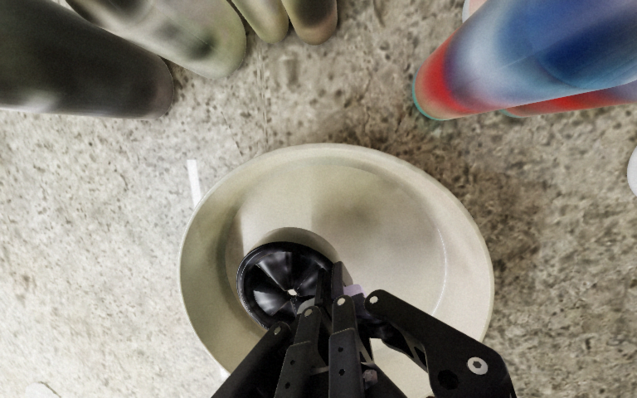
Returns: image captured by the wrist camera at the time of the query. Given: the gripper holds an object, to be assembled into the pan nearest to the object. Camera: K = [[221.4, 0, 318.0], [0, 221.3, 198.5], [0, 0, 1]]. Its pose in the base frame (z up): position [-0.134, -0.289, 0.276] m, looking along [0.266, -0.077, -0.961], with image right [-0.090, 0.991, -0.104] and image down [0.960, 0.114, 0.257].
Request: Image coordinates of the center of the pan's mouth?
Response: (323, 304)
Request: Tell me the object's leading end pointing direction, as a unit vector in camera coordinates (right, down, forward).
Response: [0.12, -0.28, 0.95]
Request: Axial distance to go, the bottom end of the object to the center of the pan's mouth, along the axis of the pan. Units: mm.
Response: 0.4 mm
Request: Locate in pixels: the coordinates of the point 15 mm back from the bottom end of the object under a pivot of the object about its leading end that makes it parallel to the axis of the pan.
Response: (292, 282)
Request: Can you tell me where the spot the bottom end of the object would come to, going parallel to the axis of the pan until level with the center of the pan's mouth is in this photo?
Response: (296, 271)
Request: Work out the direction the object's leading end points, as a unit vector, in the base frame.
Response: [-0.02, 0.01, -1.00]
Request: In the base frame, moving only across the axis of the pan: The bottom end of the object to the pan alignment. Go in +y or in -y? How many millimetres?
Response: 27.5 mm +y
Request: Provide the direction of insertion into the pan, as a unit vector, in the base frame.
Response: [0.00, 0.00, -1.00]
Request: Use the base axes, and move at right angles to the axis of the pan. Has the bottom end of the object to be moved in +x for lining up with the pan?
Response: Yes
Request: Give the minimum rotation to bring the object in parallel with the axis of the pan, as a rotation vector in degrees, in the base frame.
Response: [-1, -1, 0]
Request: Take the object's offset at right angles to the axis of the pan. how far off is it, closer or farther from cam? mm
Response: closer, 27.2 mm
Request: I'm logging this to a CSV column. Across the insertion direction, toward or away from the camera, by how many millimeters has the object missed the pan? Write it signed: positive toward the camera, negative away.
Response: 27.2
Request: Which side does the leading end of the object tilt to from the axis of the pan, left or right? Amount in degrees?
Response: 0.7 deg right
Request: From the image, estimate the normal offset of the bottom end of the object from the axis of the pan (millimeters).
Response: 40.8
